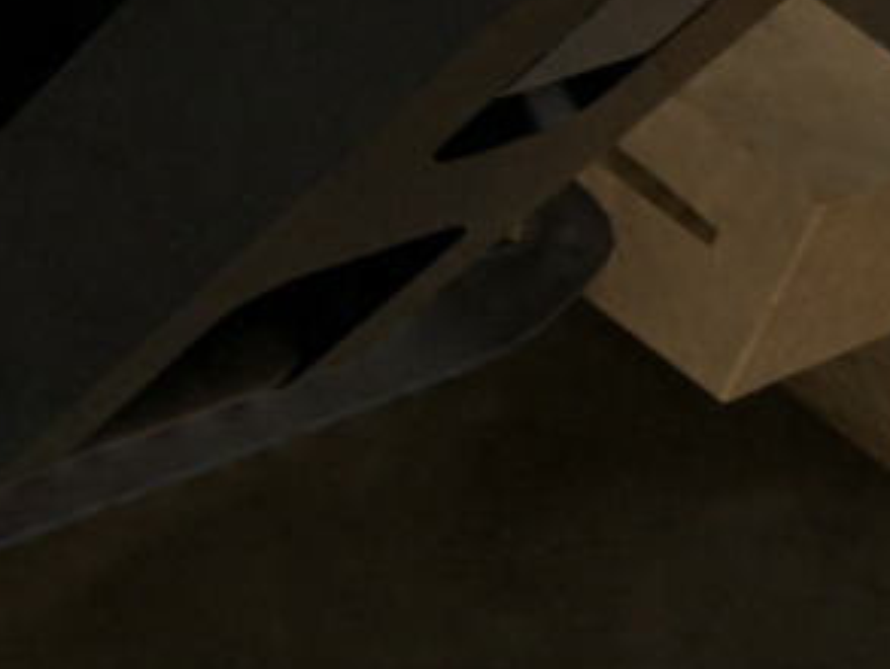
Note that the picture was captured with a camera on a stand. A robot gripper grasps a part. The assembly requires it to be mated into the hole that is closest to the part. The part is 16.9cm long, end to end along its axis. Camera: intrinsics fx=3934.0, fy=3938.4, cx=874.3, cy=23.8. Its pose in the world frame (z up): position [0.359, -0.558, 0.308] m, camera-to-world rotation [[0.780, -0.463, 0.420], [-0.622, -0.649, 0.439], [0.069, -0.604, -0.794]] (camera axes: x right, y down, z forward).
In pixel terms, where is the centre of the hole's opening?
(606, 154)
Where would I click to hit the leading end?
(573, 182)
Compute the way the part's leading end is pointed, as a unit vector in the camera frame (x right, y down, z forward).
[0.64, -0.21, 0.74]
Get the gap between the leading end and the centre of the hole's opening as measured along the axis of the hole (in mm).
3 mm
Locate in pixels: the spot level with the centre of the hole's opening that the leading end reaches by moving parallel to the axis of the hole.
(596, 175)
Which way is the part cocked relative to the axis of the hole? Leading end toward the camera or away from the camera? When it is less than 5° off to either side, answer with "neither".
Toward
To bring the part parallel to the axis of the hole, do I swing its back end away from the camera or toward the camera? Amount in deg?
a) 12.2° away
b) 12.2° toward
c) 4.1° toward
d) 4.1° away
b
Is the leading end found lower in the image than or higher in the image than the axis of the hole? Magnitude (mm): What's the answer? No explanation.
Lower, 1 mm
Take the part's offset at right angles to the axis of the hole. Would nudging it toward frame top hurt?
No
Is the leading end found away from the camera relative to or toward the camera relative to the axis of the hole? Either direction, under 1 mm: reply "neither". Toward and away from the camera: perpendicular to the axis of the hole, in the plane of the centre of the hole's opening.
Away
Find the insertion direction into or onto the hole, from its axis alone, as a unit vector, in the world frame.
[0.81, 0.16, -0.57]
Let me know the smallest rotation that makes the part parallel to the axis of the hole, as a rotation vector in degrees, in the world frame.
[2, 11, 6]
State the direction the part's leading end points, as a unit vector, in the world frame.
[0.91, 0.06, -0.41]
